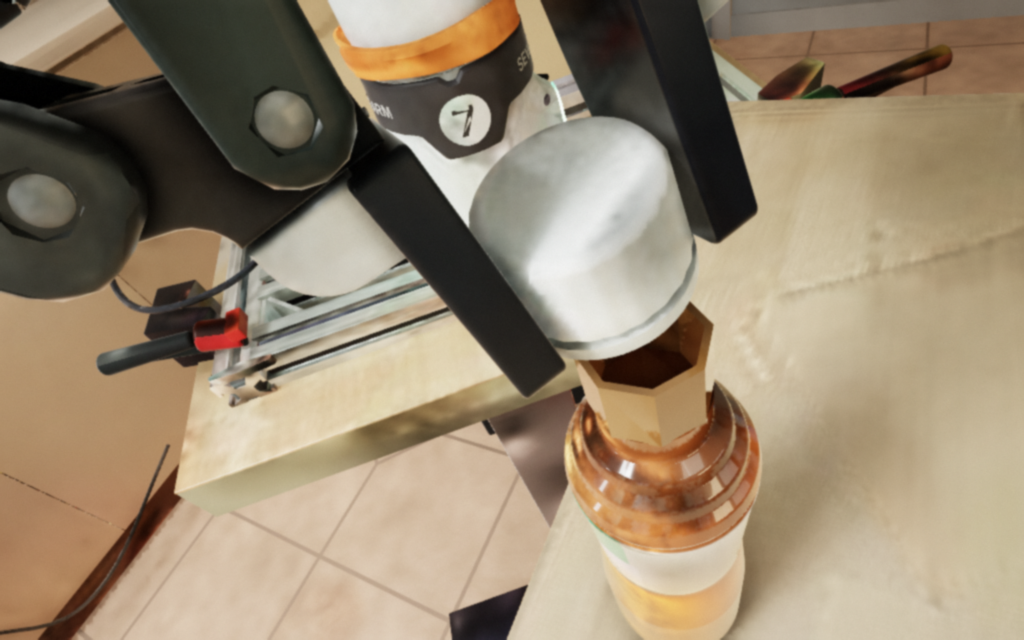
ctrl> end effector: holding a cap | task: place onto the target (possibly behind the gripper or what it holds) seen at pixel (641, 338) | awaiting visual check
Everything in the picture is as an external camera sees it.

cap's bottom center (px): [600, 276]
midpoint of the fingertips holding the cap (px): [606, 280]
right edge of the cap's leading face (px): [696, 249]
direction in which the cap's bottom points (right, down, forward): [0.39, 0.52, 0.77]
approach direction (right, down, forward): [0.27, 0.64, 0.72]
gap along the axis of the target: 0.0154 m
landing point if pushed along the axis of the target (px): [613, 338]
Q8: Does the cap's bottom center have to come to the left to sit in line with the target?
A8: no
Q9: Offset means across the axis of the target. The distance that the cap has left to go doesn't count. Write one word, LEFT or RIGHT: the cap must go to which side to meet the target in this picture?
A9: RIGHT
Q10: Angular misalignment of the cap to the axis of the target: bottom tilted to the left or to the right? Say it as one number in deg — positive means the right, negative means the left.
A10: 7
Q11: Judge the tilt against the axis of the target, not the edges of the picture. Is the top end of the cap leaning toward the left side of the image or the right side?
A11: Left side
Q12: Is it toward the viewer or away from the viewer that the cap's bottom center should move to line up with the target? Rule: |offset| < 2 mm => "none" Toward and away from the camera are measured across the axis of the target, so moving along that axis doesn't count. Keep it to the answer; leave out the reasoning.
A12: none
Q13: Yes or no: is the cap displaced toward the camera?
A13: No
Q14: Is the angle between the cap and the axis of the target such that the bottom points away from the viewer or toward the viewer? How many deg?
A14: 7 degrees away
